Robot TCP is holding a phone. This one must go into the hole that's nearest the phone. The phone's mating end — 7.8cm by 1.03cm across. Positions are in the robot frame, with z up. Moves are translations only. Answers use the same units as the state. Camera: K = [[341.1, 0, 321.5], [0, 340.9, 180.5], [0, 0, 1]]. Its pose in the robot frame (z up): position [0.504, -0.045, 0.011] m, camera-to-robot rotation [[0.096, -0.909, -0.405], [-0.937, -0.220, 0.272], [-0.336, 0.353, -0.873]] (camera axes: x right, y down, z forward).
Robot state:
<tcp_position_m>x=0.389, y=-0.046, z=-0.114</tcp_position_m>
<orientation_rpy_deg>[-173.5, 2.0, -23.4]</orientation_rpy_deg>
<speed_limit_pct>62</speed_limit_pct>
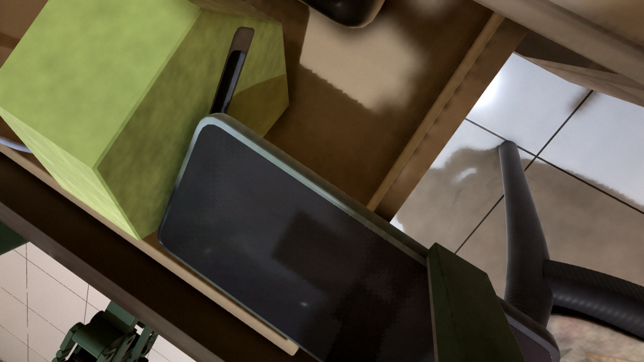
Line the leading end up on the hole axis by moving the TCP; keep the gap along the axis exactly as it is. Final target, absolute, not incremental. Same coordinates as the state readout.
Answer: x=0.408, y=-0.053, z=-0.132
